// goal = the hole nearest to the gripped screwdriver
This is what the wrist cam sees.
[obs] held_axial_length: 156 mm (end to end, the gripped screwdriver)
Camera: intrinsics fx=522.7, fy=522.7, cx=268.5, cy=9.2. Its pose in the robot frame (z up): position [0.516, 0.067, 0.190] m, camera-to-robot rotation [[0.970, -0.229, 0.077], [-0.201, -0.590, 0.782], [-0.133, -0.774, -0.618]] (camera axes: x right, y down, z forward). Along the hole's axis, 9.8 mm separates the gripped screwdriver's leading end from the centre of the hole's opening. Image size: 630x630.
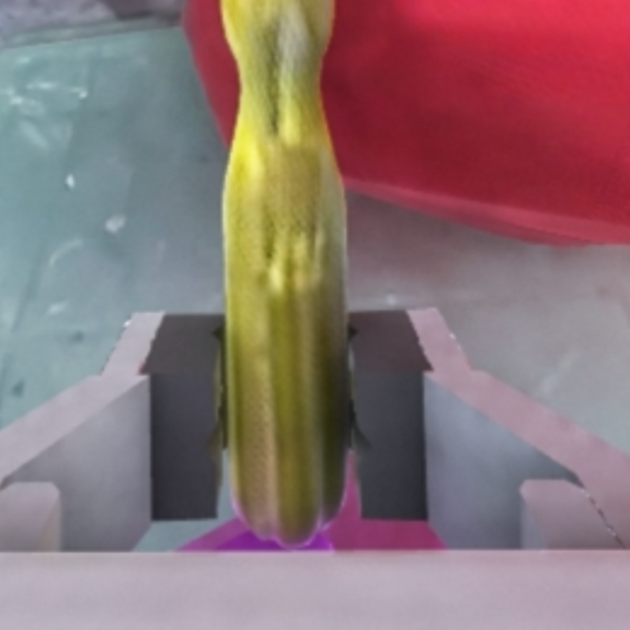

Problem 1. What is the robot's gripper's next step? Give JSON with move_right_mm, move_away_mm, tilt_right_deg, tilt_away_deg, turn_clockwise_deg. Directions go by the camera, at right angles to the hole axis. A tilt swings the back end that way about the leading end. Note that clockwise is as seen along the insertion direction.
{"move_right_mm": -4.1, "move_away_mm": 6.6, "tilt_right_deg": -4, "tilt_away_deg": 22, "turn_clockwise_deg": 0}
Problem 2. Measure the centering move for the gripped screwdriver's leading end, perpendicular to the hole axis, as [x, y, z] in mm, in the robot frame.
[-4.4, 3.8, -5.2]
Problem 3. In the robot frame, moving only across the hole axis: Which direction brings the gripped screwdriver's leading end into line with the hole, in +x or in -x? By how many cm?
0.44 cm -x
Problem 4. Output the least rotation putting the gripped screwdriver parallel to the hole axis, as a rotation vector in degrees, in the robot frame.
[-21, 0, 6]
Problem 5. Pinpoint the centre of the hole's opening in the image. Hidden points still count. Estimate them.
(266,567)
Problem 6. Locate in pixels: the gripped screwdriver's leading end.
(288,504)
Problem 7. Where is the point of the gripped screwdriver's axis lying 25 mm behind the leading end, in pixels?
(283,337)
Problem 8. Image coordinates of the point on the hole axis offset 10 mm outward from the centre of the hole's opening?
(259,485)
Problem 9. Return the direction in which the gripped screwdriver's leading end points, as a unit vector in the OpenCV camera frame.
[0.03, 1.00, 0.01]
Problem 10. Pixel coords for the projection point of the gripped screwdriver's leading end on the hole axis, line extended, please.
(259,487)
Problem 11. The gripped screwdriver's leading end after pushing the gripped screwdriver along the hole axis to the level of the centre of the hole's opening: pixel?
(297,591)
